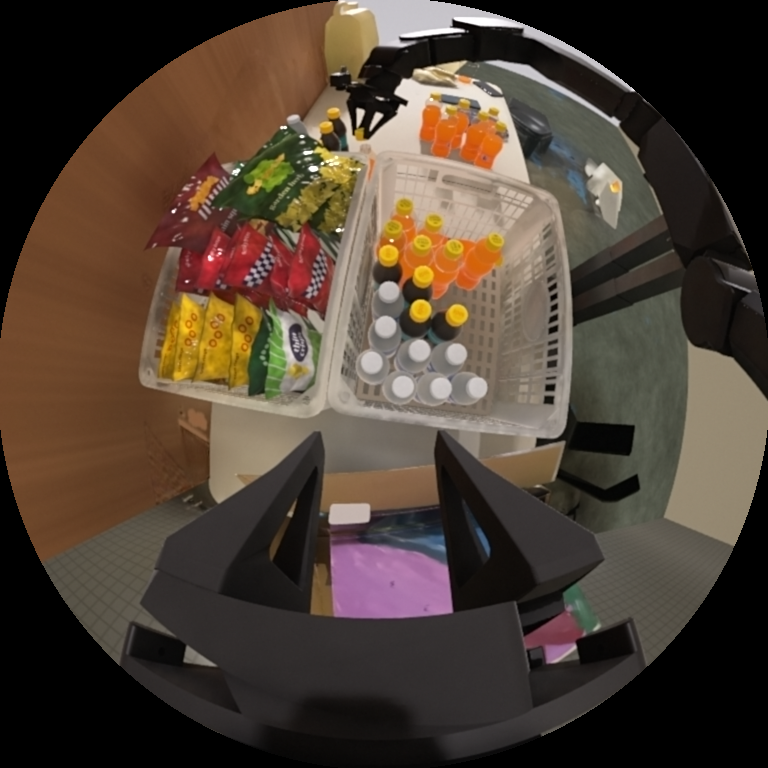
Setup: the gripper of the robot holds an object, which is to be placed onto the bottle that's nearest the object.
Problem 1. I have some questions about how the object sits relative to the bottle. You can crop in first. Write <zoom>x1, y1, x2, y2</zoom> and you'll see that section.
<zoom>310, 80, 410, 180</zoom>
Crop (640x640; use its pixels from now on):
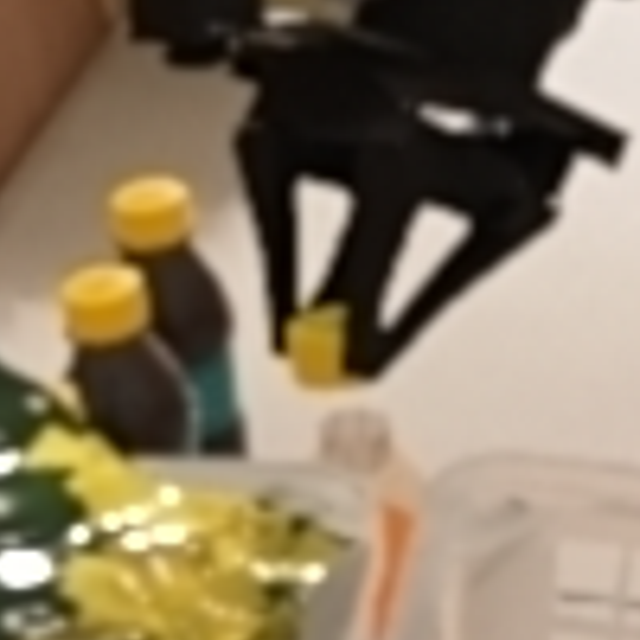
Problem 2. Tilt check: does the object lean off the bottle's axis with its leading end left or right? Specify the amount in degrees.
right, 2°
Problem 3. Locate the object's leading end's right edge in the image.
[387, 371]
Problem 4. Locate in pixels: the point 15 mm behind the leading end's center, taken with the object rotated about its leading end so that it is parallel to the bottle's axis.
[337, 337]
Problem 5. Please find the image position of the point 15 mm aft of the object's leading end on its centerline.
[336, 333]
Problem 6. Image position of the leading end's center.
[339, 374]
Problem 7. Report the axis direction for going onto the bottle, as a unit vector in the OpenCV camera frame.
[-0.02, 0.03, 1.00]
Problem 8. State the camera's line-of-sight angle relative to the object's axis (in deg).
67°
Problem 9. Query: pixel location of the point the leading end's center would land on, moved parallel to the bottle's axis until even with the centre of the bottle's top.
[343, 434]
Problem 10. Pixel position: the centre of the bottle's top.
[354, 426]
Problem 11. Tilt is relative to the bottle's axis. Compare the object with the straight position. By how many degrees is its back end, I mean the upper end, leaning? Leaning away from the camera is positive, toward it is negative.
+12°
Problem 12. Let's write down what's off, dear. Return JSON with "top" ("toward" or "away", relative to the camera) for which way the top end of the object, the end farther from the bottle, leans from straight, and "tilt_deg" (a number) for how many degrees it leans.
{"top": "away", "tilt_deg": 12}
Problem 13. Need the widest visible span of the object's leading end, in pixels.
95 px
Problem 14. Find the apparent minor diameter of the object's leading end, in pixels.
32 px
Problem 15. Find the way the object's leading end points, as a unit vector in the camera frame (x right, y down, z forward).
[0.02, 0.24, 0.97]
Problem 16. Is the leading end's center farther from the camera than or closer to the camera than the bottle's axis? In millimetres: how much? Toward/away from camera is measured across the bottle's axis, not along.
Unclear from this view: probably between 14.0 mm closer and 2.0 mm farther. I'd look again from closer, or from another side.
